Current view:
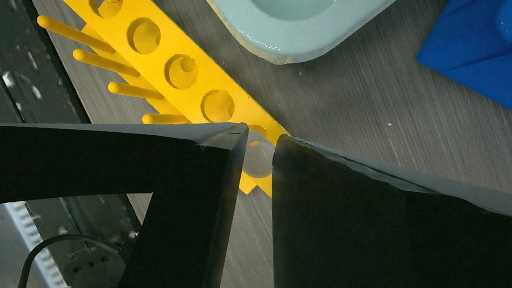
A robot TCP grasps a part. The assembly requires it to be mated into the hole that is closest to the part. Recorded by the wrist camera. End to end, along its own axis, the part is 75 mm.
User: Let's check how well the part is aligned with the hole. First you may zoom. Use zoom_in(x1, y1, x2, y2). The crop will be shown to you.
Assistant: zoom_in(200, 100, 300, 200)
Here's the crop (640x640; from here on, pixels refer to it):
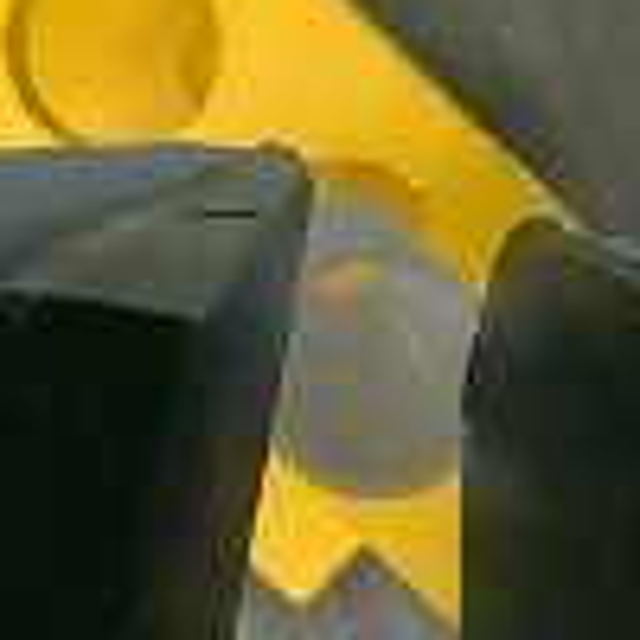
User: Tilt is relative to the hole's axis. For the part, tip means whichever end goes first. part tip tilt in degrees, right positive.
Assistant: -5
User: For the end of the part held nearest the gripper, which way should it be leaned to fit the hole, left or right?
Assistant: left
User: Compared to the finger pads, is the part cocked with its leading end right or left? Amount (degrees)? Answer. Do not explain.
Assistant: 0°
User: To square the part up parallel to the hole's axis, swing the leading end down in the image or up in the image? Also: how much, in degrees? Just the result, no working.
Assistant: 1° up
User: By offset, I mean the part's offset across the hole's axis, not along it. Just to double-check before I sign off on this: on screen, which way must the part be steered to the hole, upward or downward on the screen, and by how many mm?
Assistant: Downward, 1.9 mm
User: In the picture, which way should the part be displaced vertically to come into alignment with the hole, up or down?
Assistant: Down
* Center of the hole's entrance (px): x=343, y=266
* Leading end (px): x=339, y=250
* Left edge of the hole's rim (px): x=236, y=265
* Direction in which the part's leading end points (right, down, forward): [-0.04, -0.10, 0.99]
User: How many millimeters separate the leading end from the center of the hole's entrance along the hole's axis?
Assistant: Hard to tell from nearly end-on: roughly 0 to 15 mm. A side view would help.
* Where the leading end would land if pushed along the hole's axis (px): x=341, y=246
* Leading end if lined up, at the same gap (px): x=341, y=269
